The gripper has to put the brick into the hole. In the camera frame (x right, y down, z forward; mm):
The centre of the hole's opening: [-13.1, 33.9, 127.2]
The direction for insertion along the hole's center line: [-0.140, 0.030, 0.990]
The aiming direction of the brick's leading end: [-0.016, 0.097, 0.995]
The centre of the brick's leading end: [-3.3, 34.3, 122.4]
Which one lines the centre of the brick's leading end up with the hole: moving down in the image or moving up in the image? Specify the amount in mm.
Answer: 0 mm
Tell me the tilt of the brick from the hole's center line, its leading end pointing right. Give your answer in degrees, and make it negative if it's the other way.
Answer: +7
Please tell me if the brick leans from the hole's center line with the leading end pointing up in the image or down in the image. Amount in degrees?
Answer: 4° down
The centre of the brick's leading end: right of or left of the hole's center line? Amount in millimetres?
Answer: 9 mm right
